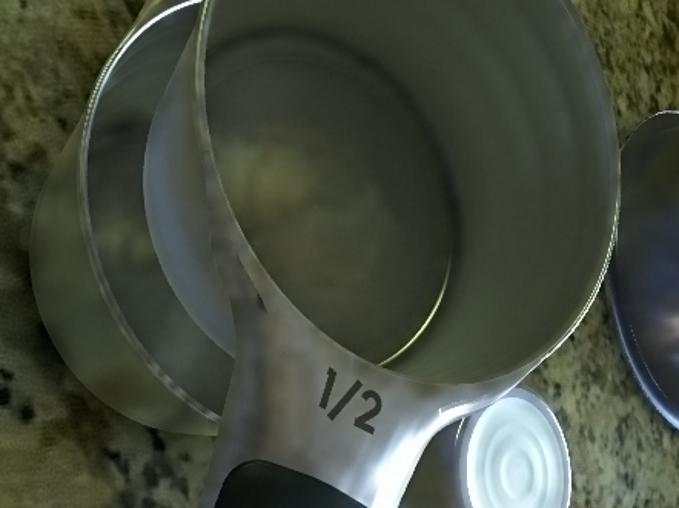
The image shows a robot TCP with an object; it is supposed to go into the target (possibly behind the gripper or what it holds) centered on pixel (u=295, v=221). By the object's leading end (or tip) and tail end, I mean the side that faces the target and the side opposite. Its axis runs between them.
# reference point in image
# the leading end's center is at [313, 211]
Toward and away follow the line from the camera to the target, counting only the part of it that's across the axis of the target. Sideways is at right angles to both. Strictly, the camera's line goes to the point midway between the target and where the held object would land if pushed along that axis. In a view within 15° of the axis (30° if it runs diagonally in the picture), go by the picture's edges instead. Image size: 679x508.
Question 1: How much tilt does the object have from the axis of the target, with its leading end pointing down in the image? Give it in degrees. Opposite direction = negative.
4
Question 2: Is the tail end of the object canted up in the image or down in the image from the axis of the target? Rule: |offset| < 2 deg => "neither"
Up
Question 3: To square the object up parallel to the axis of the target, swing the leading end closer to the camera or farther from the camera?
Closer
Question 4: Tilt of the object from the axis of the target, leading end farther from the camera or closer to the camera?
Farther
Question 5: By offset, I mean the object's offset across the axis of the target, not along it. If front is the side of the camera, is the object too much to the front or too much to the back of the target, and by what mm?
Too much to the front, 1.4 mm.
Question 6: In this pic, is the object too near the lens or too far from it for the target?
Too near
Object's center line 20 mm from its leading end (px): [377, 170]
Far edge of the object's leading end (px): [436, 148]
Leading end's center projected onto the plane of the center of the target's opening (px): [290, 223]
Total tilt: 8 deg
